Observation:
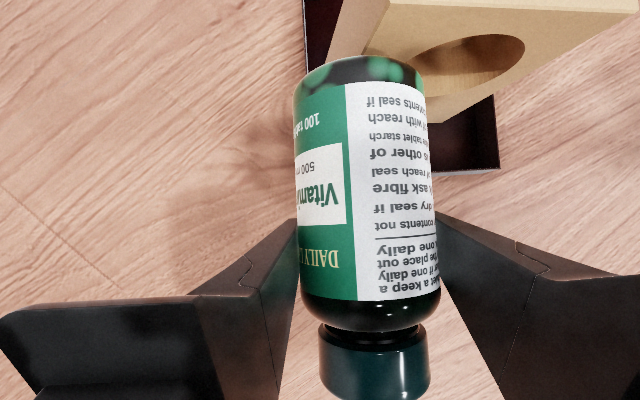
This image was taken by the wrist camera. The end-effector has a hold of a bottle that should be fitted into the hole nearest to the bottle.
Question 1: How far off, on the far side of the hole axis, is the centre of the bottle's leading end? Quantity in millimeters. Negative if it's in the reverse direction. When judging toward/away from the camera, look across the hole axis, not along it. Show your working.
Leading end at (355,87), hole at (451,72)
Gap along the axis ≈ 7.4 mm
Pushed straight in, it lands at (353,68)
Its miss has a component of 25.2 px closer to the camera
Scale that way ≈ 1.14 px/mm
Offset = 25.2 / 1.14 = 22.1 mm
=> -22.1
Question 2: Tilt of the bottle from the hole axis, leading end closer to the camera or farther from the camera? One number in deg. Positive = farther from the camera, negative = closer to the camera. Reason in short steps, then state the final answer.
If it were straight, the bottle would be seen about 66° from end-on
It's seen about 64° from end-on
Its back end leans 66 - 64 = 2° closer to the camera, so its leading end points farther from the camera
=> 2
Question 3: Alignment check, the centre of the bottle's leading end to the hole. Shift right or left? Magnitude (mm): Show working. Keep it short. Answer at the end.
Leading end at (355,87), hole at (451,72)
Gap along the axis ≈ 7.4 mm
Pushed straight in, it lands at (353,68)
Its miss has a component of 97.6 px left
Scale that way ≈ 2.63 px/mm
Offset = 97.6 / 2.63 = 37.1 mm
=> right, 37.1 mm
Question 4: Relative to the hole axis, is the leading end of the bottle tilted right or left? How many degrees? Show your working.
Leading end at (355,87)
50 mm back along its center line: (363,215)
If it were straight, that would be at (364,215)
The difference has a component of 0.7 px left
At about 2.64 px/mm, that's 0.7 / 2.64 = 0.3 mm
Its back end leans asin(0.3 / 50) = 0° that way
=> 0°
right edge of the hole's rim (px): (521,57)
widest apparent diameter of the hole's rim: 140 px
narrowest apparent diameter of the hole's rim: 51 px
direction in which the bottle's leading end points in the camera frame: [-0.05, -1.00, 0.08]
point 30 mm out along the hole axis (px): (457,142)
